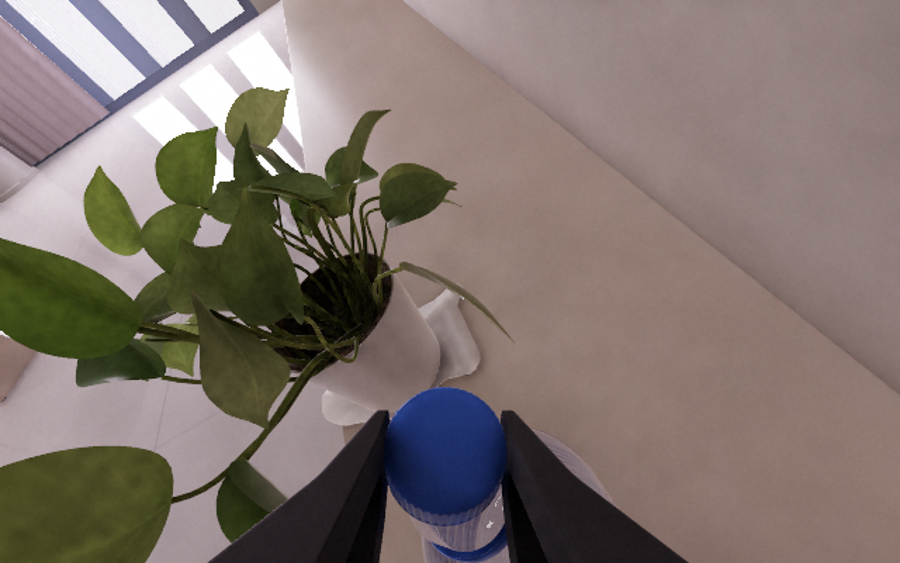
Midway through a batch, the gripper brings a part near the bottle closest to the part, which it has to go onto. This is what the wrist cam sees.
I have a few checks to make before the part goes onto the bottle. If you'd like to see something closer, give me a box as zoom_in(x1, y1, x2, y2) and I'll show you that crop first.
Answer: zoom_in(330, 293, 600, 563)
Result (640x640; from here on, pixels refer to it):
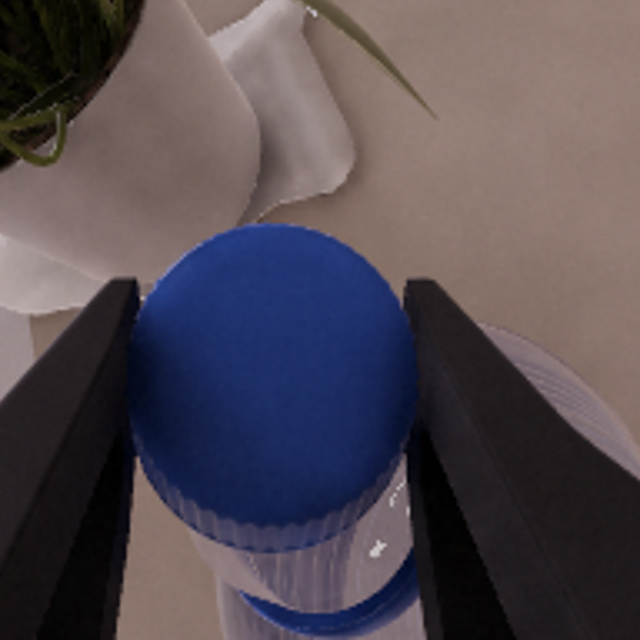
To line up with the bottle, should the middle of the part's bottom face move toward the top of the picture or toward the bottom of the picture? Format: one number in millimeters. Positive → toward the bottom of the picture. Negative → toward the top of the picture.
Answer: 4.5
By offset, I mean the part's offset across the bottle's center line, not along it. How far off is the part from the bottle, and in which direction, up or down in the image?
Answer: 4.5 mm up
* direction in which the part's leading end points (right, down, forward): [-0.03, 0.60, 0.80]
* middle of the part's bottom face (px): [270, 394]
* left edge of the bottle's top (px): [179, 474]
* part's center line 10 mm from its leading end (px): [272, 367]
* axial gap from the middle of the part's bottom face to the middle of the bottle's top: 8.6 mm
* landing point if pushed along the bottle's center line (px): [302, 416]
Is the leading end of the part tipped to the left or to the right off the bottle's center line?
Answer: left
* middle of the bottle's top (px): [283, 462]
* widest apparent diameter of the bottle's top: 257 px
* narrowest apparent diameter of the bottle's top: 210 px
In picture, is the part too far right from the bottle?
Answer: Yes
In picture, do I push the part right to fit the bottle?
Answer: No
